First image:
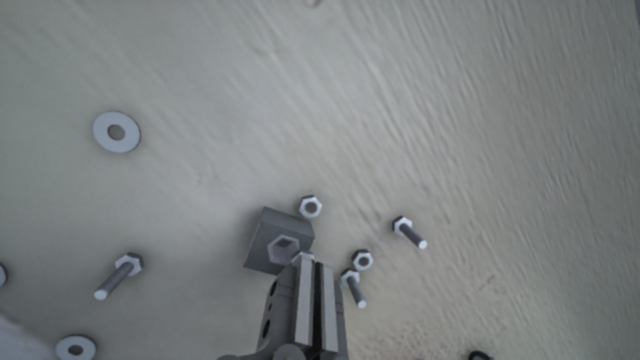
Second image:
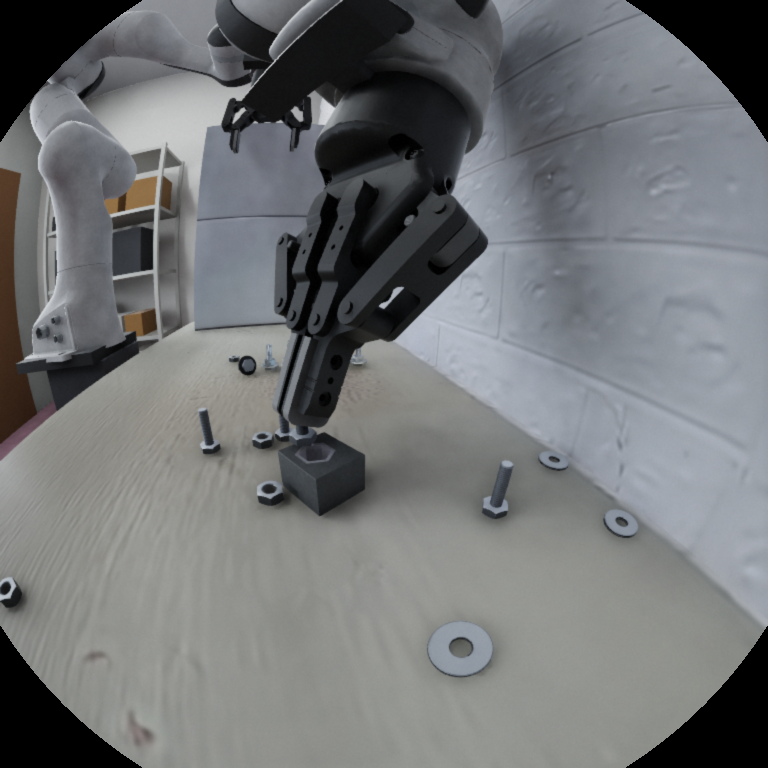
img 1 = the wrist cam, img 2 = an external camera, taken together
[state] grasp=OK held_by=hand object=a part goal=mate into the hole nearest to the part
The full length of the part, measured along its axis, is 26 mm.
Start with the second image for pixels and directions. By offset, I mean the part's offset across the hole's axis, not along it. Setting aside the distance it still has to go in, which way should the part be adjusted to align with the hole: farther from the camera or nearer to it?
Nearer

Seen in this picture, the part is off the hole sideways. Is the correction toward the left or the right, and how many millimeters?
Toward the right, 5 mm

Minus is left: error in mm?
-5 mm

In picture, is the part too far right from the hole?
No
